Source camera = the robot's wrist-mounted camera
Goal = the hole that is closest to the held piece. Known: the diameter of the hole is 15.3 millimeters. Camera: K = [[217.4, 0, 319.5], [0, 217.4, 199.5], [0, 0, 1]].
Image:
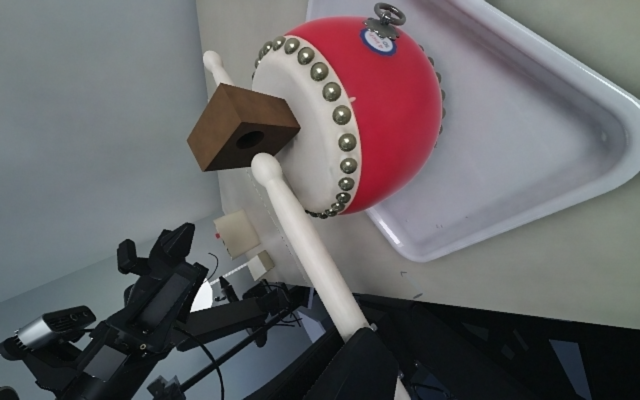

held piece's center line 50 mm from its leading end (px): (304, 238)
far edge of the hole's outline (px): (253, 146)
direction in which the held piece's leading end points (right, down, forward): [-0.49, -0.86, 0.11]
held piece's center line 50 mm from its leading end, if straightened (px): (303, 238)
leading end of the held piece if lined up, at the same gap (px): (256, 151)
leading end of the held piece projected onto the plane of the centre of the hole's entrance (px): (252, 144)
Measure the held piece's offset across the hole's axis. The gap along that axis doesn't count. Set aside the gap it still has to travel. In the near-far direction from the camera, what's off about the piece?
It's too far from the camera.
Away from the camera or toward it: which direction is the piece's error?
Away from the camera.
